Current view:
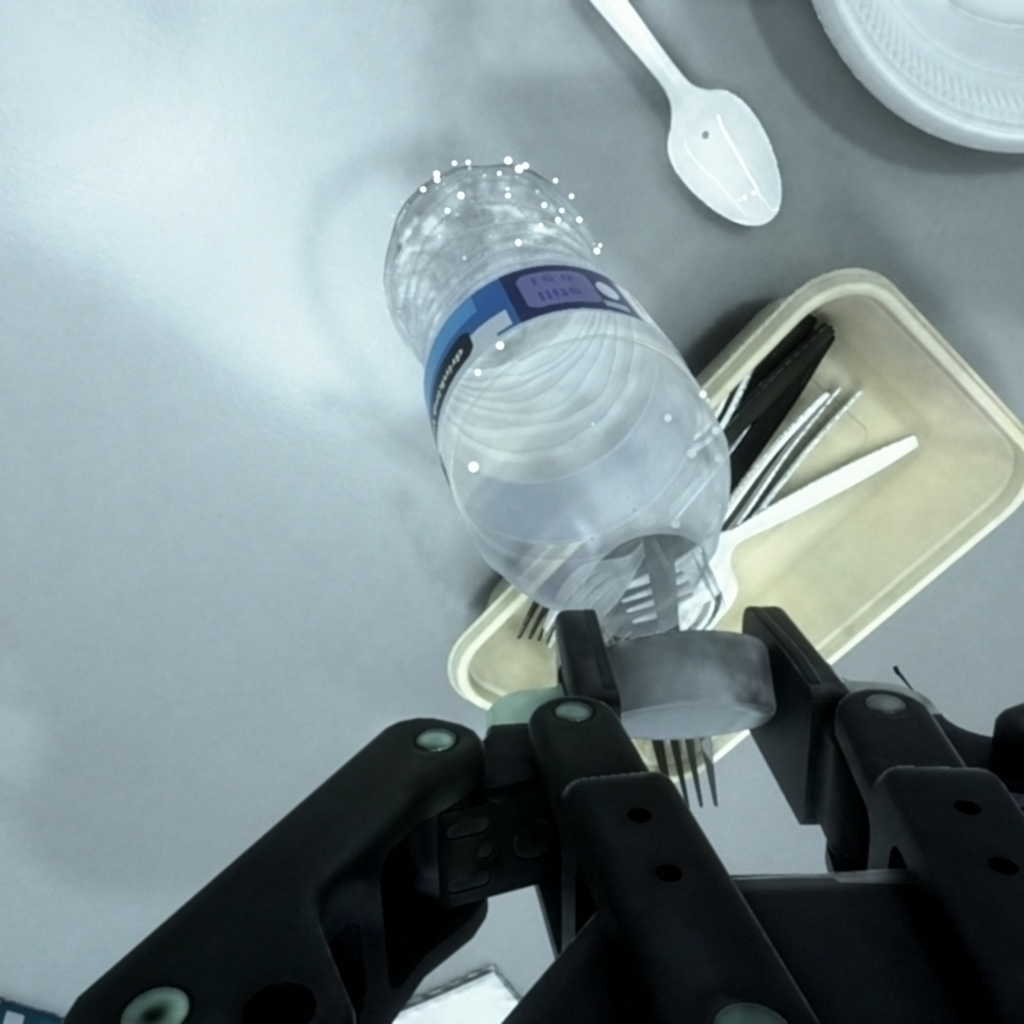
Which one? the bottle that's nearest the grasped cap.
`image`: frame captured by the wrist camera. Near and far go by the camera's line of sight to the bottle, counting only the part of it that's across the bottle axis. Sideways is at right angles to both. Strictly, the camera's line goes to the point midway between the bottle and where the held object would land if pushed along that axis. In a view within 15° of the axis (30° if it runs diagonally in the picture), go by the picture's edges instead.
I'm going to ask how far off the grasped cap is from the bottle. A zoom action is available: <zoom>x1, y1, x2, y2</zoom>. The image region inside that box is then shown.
<zoom>530, 510, 830, 810</zoom>
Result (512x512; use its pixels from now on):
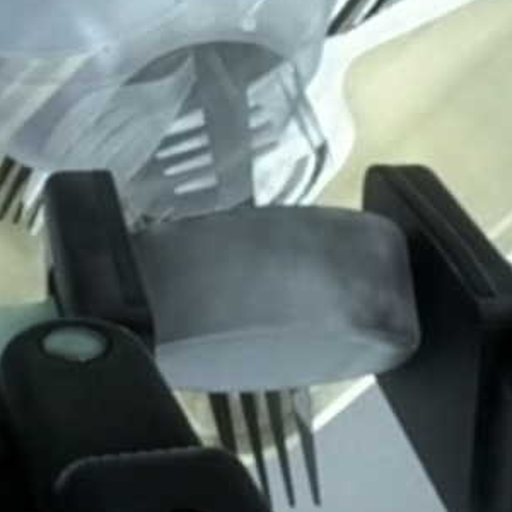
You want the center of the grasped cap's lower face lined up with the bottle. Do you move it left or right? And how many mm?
Right, 0.4 mm
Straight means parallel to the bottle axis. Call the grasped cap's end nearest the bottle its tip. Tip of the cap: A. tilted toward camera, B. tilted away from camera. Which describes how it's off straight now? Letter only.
A
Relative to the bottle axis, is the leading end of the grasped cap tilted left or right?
Right
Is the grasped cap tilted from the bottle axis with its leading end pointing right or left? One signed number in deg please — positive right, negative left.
+20
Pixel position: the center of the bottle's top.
x=227, y=185
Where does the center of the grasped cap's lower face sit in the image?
x=253, y=245
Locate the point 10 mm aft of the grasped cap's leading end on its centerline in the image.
x=264, y=344
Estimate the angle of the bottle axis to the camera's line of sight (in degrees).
46 deg
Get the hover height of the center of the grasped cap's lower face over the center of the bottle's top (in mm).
8.9 mm
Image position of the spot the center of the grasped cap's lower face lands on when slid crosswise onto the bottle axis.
x=256, y=243
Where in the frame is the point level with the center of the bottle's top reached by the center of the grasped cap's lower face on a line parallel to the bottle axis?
x=223, y=186
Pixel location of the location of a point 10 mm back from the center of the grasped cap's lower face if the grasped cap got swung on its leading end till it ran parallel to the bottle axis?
x=289, y=316
